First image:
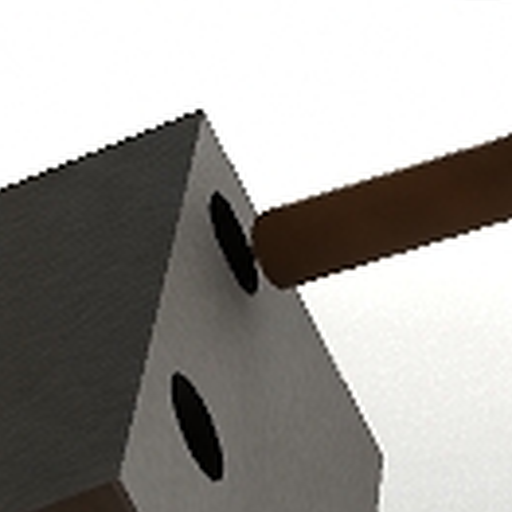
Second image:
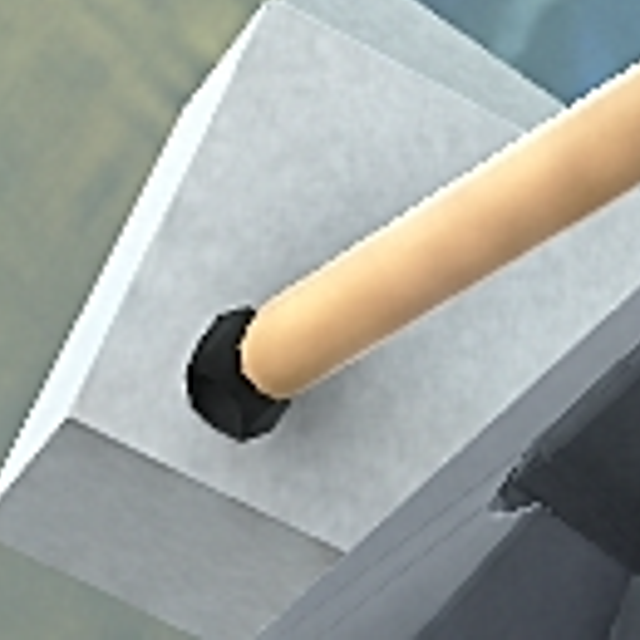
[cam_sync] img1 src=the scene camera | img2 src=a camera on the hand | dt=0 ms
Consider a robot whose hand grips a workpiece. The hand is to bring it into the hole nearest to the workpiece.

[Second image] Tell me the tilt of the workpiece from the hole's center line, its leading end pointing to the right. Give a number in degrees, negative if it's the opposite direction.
-10
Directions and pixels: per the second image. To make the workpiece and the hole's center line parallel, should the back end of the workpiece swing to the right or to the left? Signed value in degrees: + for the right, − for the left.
-10
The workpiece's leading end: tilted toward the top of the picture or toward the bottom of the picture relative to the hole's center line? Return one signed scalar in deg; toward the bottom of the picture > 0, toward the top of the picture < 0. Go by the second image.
-1
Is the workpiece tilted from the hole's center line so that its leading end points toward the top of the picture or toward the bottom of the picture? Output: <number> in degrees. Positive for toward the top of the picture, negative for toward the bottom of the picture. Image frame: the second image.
1
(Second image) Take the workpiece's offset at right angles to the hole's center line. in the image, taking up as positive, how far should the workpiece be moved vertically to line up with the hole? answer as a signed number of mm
-1 mm
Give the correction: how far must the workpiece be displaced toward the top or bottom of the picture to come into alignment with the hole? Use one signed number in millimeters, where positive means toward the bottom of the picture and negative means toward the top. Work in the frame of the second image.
+1 mm
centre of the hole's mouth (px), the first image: (234, 244)
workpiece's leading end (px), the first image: (265, 252)
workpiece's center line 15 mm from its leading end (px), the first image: (415, 206)
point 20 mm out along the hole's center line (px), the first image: (438, 163)
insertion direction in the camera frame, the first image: [-0.92, 0.34, 0.18]
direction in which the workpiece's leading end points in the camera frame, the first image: [-0.92, 0.25, 0.32]
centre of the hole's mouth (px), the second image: (244, 372)
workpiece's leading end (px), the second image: (275, 352)
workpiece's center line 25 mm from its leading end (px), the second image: (433, 253)
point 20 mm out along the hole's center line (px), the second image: (332, 277)
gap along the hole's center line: 3 mm
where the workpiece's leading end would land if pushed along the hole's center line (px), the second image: (265, 363)
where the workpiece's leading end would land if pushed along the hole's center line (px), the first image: (239, 262)
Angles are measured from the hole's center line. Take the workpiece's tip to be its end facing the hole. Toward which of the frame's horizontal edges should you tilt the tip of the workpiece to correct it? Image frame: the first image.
Toward the bottom edge
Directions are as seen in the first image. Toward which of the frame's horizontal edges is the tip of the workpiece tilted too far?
Toward the top edge
